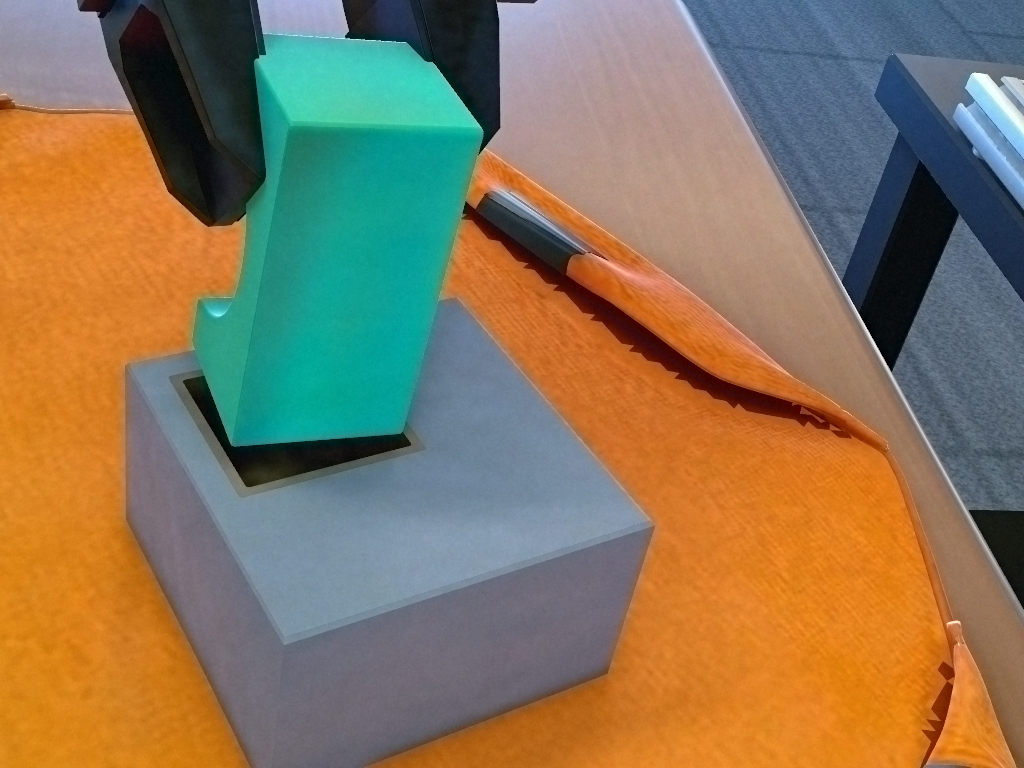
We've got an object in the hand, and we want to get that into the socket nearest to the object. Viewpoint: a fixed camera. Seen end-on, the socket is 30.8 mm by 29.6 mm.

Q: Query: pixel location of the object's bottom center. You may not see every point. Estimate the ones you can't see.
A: [295, 388]

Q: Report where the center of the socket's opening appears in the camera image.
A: [296, 412]

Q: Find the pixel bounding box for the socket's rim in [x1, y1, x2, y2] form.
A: [181, 346, 412, 488]

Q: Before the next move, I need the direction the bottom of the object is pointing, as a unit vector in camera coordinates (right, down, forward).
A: [-0.25, 0.78, 0.58]

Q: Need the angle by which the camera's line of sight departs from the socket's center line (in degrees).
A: 50 degrees

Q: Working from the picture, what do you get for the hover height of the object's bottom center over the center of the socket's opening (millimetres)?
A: 3.9 mm

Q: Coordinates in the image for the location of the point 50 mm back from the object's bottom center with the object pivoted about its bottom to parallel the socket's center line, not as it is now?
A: [318, 136]

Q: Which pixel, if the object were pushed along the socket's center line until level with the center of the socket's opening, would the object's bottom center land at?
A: [293, 405]

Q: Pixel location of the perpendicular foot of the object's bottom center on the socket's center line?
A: [298, 395]

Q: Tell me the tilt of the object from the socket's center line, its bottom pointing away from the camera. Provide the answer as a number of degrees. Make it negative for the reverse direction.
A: -1

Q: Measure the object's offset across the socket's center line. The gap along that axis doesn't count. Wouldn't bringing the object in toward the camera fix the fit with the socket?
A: Yes

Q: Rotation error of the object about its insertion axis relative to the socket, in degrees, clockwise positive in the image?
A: +8

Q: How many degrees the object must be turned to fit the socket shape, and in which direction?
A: 8° counterclockwise

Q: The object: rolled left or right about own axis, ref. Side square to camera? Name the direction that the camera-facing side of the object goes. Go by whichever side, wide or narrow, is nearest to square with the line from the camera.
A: Right

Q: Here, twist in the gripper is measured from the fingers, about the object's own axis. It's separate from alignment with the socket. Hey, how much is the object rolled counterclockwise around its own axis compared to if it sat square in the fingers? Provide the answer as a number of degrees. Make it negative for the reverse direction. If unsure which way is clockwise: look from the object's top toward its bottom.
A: -6

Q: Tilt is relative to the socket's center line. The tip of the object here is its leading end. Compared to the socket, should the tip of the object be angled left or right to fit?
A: Right.
